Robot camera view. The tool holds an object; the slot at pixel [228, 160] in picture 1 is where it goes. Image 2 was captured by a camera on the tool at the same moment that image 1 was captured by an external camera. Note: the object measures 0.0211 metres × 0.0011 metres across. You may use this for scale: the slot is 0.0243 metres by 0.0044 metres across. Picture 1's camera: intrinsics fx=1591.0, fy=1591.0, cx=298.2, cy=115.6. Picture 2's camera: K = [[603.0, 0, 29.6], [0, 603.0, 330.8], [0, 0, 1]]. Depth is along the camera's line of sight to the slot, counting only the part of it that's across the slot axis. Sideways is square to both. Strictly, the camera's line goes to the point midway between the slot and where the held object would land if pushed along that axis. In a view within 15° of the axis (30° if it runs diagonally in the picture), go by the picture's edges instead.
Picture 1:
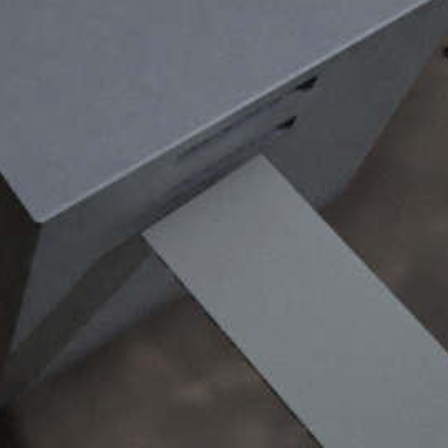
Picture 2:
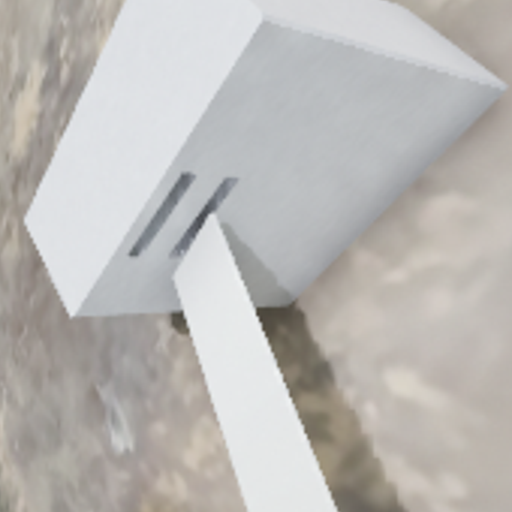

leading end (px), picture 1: (201, 194)
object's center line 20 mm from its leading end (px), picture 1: (289, 292)
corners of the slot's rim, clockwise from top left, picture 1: (161, 194), (298, 114), (291, 127), (156, 207)
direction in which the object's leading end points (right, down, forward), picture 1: [-0.62, -0.63, 0.47]
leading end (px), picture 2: (192, 246)
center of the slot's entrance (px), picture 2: (201, 219)
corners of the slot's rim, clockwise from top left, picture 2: (226, 176), (240, 178), (180, 257), (167, 257)
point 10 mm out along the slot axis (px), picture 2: (224, 251)
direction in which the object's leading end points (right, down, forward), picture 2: [-0.09, -0.78, 0.62]
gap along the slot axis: 2.2 mm
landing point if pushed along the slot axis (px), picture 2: (188, 240)
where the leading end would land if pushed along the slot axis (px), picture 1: (192, 182)
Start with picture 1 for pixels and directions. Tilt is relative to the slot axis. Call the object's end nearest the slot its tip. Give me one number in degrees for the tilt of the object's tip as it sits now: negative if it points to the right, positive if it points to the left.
+5°
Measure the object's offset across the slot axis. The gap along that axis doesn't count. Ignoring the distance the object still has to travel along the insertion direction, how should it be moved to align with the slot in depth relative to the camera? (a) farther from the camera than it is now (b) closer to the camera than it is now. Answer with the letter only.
a
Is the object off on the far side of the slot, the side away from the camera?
No
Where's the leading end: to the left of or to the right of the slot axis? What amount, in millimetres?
6.0 mm left
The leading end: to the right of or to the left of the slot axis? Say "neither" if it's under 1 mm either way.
left
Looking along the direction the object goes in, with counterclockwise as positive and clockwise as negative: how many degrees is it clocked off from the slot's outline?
8°
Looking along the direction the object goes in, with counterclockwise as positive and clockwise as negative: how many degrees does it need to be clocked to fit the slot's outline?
-8°
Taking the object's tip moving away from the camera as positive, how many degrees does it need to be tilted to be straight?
-15°
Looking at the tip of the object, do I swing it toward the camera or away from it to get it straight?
Toward
